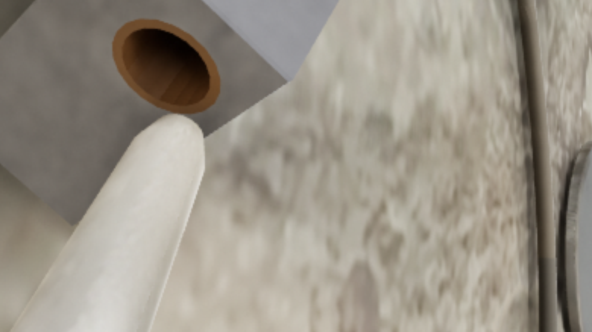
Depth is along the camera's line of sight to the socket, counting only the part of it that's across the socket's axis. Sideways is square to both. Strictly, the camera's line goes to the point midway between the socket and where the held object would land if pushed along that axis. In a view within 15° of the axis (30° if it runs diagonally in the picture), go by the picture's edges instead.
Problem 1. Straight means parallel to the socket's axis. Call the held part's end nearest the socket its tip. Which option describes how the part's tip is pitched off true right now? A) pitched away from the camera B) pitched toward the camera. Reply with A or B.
A
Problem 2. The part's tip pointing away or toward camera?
away
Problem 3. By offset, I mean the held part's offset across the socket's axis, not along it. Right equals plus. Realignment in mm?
-6 mm
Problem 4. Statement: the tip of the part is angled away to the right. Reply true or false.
false
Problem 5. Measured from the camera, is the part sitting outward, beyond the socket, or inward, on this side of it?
Outward
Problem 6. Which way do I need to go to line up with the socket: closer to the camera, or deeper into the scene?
Closer to the camera.
